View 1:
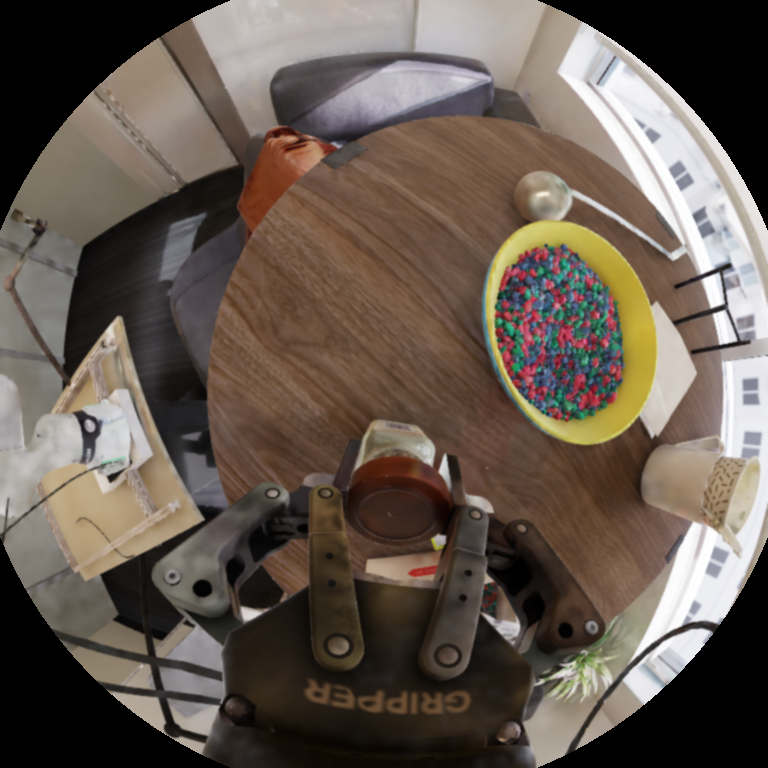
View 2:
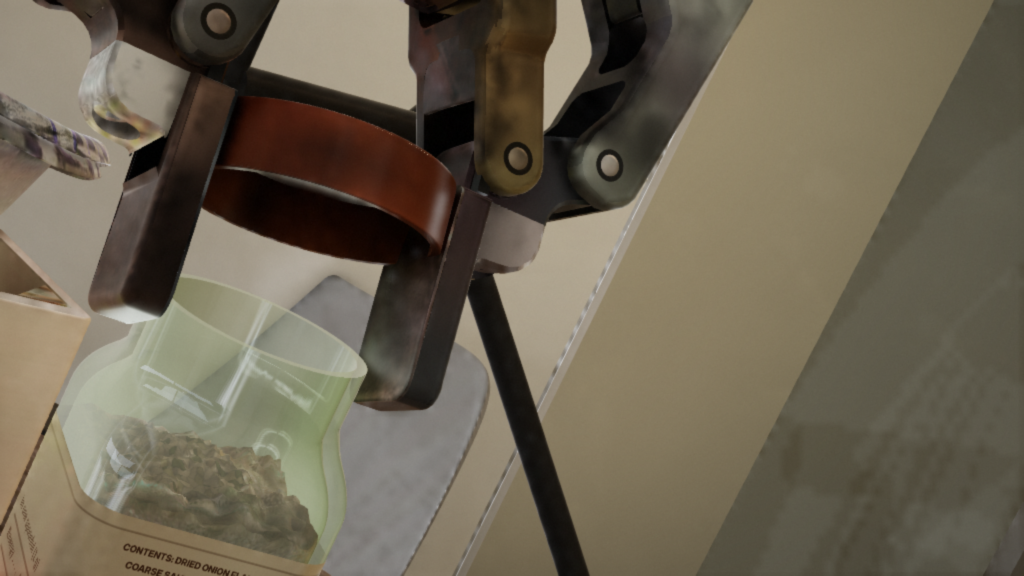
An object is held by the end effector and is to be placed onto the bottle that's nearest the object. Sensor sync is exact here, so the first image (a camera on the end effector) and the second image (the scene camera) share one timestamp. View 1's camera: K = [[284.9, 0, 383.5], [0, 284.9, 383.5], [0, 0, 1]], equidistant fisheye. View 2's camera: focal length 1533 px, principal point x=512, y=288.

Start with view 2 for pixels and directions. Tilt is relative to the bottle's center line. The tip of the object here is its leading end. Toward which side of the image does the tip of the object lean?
Right
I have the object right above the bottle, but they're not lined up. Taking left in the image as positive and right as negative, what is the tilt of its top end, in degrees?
8°
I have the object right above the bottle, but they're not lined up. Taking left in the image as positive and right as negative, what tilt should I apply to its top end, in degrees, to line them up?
-8°
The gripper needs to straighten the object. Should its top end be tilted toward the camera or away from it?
toward
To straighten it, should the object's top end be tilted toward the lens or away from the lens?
Toward the lens, 23 degrees.
